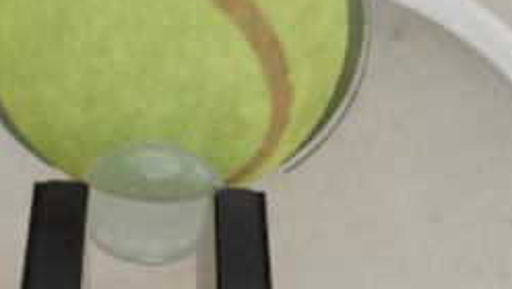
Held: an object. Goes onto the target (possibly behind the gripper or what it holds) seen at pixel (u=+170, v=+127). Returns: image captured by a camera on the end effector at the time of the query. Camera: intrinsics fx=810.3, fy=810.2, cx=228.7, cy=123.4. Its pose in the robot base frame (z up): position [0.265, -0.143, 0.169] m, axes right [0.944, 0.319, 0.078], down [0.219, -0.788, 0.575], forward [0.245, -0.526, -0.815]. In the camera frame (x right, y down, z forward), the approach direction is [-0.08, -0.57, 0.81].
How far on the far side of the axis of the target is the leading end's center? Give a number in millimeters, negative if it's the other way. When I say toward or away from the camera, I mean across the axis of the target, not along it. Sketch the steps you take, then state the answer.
Leading end at (152,191), target at (170,127)
Gap along the axis ≈ 9.1 mm
Pushed straight on, it lands at (152,152)
Its miss has a component of 24.7 px away from the camera
Scale that way ≈ 5.36 px/mm
Offset = 24.7 / 5.36 = 4.6 mm
Answer: 4.6
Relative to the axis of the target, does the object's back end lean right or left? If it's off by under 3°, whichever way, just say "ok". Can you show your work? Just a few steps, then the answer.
Leading end at (152,191)
10 mm back along its center line: (152,239)
If it were straight, that would be at (152,240)
The difference has a component of 0.1 px left
At about 7.58 px/mm, that's 0.1 / 7.58 = 0.0 mm
Its back end leans asin(0.0 / 10) = 0° that way
Answer: ok
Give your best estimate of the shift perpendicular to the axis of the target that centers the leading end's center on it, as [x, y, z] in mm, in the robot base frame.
[1.4, 5.2, 0.0]
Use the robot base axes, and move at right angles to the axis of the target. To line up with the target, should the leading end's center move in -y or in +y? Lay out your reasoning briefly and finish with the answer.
Move right ≈ 2.9 mm, along [0.96, 0.29, 0.00]
Move away from the camera ≈ -4.6 mm, along [0.29, -0.96, 0.00]
y: 2.9 × 0.29 + -4.6 × -0.96 = 5.3 mm
Answer: +y
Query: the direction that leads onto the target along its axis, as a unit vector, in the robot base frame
[0.00, 0.00, -1.00]
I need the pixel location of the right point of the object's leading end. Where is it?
(222,190)
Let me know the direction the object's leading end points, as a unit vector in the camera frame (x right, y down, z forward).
[-0.08, -0.57, 0.82]
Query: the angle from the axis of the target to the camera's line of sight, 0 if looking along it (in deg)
35°
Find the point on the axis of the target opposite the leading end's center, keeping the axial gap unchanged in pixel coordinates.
(172,165)
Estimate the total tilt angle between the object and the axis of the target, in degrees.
1°
